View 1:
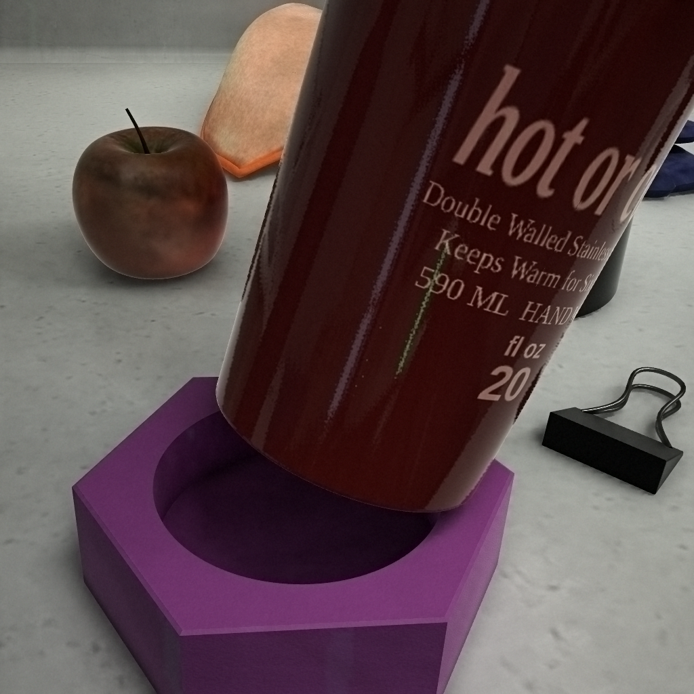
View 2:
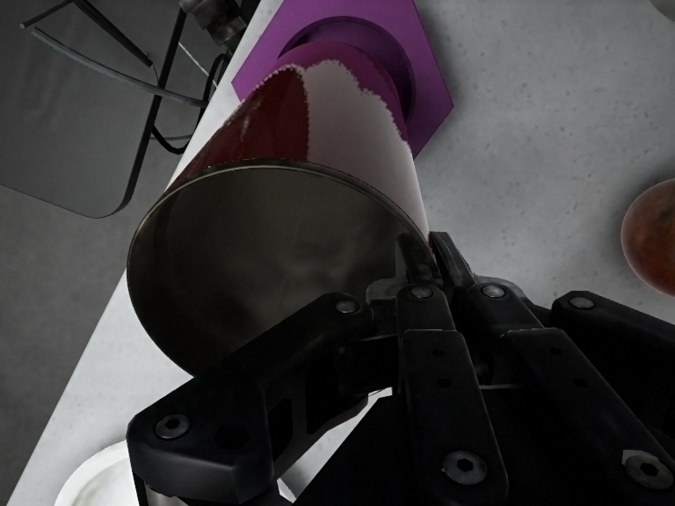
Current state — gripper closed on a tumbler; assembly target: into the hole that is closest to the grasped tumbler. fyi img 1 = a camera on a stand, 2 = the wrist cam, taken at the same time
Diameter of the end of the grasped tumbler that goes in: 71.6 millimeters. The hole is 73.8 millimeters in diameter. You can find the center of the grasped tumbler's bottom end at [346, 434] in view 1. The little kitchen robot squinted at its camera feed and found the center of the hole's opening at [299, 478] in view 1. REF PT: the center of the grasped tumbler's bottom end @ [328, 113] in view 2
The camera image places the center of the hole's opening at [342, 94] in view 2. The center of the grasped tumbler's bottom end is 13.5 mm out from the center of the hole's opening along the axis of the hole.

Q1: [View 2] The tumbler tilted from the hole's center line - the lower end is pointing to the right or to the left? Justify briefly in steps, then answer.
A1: Lower end at [328, 113]
50 mm back along its center line: [317, 159]
If it were straight, that would be at [324, 114]
The difference has a component of 7.5 px to the left
At about 2.47 px/mm, that's 7.5 / 2.47 = 3.0 mm
Its upper end leans asin(3.0 / 50) = 3° that way, so its lower end points to the right
=> right
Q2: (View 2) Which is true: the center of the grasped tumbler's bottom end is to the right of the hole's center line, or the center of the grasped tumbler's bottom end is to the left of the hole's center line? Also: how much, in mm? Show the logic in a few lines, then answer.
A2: Lower end at [328, 113], hole at [342, 94]
Gap along the axis ≈ 13.5 mm
Pushed straight in, it lands at [329, 113]
Its miss has a component of 13.1 px to the left
Scale that way ≈ 1.97 px/mm
Offset = 13.1 / 1.97 = 6.6 mm
=> 6.6 mm left
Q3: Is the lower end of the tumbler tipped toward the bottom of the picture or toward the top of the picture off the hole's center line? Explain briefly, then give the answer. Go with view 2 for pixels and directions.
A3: Lower end at [328, 113]
50 mm back along its center line: [317, 159]
If it were straight, that would be at [324, 114]
The difference has a component of 45.8 px toward the bottom of the picture
At about 2.52 px/mm, that's 45.8 / 2.52 = 18.2 mm
Its upper end leans asin(18.2 / 50) = 21° that way, so its lower end points toward the top of the picture
=> up
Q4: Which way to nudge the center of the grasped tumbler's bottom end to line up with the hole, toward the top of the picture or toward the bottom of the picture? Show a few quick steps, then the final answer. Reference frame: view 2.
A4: Lower end at [328, 113], hole at [342, 94]
Gap along the axis ≈ 13.5 mm
Pushed straight in, it lands at [329, 113]
Its miss has a component of 18.8 px toward the bottom of the picture
Scale that way ≈ 2.04 px/mm
Offset = 18.8 / 2.04 = 9.2 mm
=> up
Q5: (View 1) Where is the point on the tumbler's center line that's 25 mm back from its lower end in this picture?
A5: [383, 345]
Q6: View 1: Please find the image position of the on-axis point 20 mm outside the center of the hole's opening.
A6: [302, 414]
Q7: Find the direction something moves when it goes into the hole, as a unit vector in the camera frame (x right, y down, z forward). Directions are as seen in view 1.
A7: [-0.05, 0.86, 0.51]
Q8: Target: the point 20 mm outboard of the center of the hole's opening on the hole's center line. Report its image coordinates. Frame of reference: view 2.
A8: [342, 93]
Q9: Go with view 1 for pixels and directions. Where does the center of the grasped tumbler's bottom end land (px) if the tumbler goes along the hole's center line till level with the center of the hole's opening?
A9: [343, 476]
